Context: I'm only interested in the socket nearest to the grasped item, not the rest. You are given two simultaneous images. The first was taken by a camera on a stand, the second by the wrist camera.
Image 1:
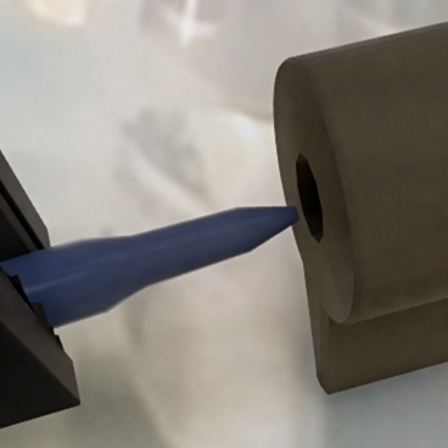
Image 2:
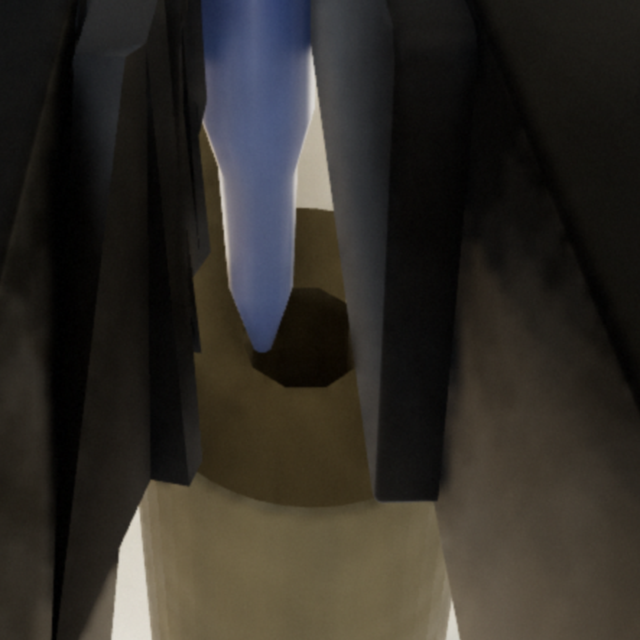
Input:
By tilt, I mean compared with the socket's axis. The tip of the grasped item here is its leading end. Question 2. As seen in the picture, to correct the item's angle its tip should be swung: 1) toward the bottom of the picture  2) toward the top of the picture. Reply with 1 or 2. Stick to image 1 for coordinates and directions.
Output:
1

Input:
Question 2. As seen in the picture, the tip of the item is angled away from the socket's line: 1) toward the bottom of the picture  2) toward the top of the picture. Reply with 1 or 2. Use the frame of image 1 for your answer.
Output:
2

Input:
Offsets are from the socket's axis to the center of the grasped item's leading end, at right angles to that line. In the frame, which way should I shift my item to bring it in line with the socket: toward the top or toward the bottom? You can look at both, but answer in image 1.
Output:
top

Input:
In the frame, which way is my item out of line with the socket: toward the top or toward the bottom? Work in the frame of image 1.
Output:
bottom

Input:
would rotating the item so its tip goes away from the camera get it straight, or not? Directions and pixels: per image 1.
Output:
yes

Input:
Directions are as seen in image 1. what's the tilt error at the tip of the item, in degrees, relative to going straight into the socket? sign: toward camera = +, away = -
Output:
+3°

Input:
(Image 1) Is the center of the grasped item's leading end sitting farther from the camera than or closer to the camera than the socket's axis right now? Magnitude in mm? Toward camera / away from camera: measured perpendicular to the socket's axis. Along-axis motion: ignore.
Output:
5.3 mm closer

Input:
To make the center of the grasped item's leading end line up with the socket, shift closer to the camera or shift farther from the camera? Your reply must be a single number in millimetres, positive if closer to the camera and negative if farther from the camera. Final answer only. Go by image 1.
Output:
-5.3
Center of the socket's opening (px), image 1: (309, 198)
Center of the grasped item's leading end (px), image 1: (297, 213)
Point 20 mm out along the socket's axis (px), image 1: (167, 234)
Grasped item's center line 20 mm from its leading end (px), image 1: (148, 258)
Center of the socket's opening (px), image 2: (302, 335)
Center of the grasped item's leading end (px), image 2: (262, 344)
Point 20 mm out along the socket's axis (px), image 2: (306, 185)
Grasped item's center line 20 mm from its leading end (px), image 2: (258, 177)
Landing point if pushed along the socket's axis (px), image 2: (262, 366)
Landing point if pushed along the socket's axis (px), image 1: (320, 207)

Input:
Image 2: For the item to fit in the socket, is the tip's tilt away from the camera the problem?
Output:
No

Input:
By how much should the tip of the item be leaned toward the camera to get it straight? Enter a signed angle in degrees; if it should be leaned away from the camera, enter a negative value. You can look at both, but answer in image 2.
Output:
-4°
